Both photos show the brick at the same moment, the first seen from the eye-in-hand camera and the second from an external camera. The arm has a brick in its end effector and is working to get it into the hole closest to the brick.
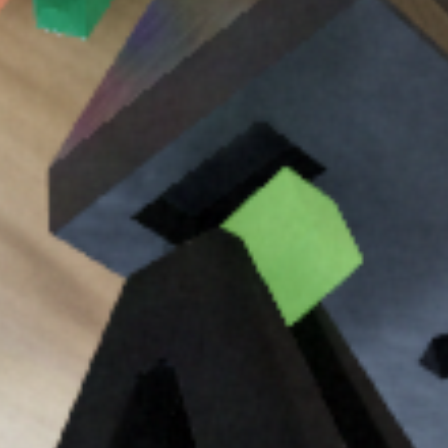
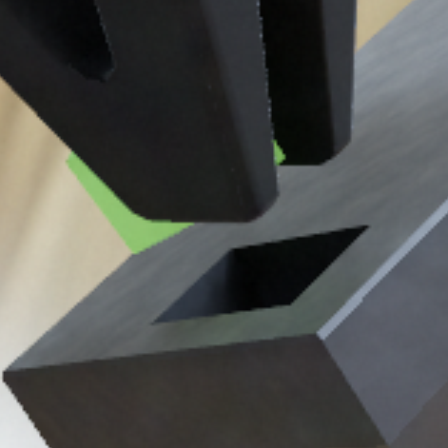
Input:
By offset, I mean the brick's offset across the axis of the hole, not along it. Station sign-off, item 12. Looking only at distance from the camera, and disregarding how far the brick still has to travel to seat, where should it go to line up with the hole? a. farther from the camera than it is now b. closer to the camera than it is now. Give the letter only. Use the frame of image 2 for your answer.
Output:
b
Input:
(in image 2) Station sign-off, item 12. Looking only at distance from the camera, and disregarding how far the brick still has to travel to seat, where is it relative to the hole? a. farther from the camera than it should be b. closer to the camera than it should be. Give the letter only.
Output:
a
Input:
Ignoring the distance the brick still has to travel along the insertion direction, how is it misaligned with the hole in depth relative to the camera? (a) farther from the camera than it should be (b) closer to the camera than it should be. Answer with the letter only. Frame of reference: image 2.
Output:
a
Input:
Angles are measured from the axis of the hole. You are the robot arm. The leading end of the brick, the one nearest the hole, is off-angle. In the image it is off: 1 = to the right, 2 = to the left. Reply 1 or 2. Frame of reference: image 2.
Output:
1
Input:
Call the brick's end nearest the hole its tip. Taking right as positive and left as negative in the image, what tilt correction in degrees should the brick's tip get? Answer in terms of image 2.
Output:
-4.0°
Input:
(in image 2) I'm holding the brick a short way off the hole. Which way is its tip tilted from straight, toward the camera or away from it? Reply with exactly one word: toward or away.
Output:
toward
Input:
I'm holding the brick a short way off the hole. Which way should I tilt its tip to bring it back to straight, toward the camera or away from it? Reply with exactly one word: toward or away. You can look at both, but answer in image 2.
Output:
away
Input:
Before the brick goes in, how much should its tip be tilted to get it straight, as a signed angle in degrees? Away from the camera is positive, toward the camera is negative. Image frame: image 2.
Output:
+9.0°
